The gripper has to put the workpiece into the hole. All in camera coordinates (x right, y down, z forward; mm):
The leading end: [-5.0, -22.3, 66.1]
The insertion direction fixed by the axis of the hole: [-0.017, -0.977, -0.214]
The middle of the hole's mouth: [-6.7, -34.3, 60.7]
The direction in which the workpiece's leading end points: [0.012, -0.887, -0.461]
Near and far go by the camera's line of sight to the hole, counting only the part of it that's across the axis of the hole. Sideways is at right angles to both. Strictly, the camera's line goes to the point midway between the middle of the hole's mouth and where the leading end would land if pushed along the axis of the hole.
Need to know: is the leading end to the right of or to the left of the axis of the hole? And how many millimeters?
1.7 mm right
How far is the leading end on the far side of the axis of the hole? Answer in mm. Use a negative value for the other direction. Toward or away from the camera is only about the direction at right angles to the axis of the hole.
+2.6
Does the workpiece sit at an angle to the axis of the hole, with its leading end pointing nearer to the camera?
yes
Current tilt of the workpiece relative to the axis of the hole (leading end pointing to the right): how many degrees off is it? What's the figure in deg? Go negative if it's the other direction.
0
